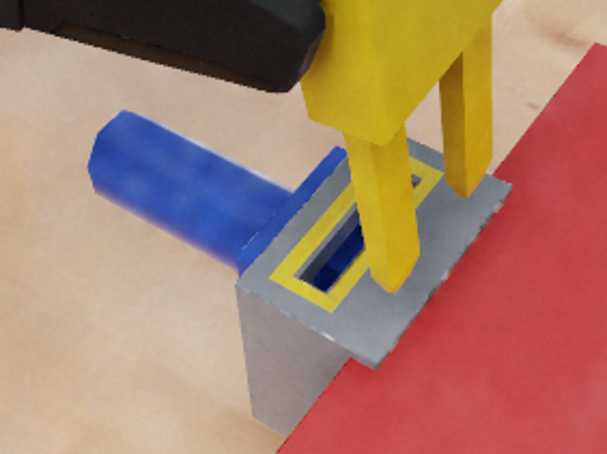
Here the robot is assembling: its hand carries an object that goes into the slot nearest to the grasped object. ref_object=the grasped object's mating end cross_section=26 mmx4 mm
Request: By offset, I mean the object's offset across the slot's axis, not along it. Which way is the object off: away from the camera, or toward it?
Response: toward
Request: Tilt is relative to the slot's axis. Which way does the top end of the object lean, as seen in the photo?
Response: Left
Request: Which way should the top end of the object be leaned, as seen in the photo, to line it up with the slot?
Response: Right
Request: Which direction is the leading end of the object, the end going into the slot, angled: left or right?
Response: right
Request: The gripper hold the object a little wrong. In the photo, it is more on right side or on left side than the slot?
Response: Right side
